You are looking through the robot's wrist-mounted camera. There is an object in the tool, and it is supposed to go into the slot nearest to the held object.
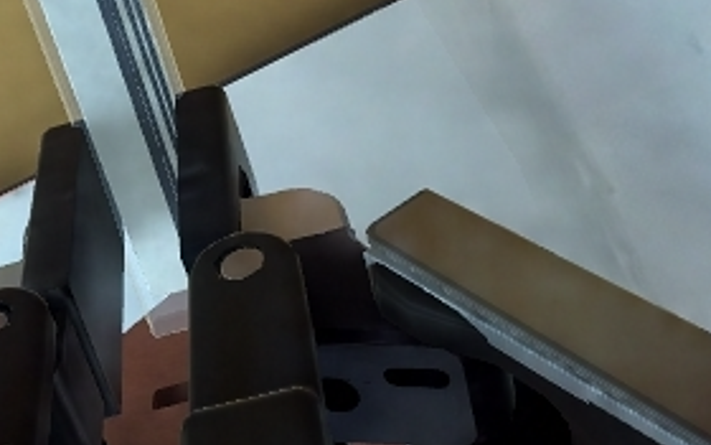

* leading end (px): (203, 318)
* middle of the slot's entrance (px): (210, 384)
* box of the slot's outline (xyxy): [151, 358, 269, 411]
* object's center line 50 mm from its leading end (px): (107, 47)
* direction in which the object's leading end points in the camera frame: [0.25, 0.87, 0.43]
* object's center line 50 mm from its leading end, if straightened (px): (105, 19)
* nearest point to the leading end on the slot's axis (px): (197, 344)
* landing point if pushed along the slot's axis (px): (215, 356)
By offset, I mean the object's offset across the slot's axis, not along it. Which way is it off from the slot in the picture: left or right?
Right
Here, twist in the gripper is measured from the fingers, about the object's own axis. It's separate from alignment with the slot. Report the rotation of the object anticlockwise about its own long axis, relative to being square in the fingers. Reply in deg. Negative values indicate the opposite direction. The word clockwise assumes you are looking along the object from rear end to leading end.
2
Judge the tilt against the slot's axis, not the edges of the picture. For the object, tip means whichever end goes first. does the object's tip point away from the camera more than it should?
yes
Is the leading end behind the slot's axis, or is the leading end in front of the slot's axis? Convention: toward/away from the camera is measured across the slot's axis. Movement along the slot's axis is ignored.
behind
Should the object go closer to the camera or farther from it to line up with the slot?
Closer
